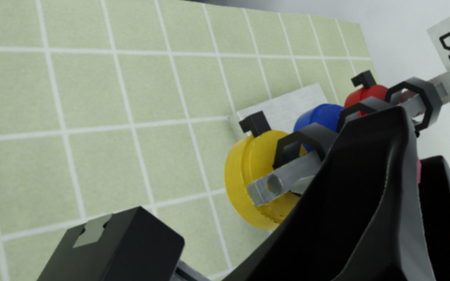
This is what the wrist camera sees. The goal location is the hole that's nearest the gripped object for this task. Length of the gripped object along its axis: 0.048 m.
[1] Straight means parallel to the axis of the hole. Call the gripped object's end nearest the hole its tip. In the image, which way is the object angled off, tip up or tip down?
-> Tip up
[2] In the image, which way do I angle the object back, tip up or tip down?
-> Tip down
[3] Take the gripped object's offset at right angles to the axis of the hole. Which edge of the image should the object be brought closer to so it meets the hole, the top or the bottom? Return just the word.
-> top
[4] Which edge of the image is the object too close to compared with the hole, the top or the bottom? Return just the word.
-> bottom
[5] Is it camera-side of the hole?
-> Yes.
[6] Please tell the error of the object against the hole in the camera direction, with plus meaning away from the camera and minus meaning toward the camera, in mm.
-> -2 mm
